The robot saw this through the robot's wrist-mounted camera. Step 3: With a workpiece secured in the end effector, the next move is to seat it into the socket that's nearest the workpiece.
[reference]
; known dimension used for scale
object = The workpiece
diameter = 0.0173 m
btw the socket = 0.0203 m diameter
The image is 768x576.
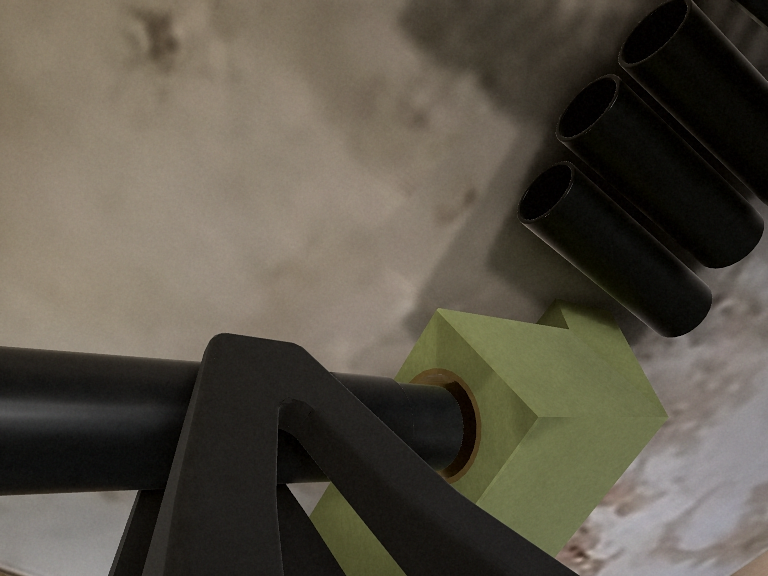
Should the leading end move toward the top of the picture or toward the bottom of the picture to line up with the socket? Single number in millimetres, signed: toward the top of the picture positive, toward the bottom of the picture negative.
+0.3

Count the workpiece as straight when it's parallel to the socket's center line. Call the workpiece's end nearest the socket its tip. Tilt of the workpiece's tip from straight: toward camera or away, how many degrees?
Toward, 4°

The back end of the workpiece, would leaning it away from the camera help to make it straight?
No

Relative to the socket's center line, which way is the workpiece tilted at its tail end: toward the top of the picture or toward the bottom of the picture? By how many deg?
up, 1°

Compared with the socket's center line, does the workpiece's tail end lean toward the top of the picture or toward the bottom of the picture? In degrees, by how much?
up, 1°

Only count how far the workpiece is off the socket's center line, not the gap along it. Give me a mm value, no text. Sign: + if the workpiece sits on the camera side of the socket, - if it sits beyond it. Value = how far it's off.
6.5

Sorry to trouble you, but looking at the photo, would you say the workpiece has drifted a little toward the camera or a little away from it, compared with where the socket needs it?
toward
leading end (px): (433, 427)
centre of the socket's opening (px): (435, 426)
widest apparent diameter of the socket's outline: 105 px
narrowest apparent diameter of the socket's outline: 77 px
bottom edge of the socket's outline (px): (437, 480)
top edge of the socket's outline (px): (434, 374)
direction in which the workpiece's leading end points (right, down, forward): [0.77, 0.14, 0.62]
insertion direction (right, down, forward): [0.72, 0.13, 0.68]
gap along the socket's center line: 7.8 mm
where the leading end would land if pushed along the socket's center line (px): (461, 427)
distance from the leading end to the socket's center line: 6.5 mm
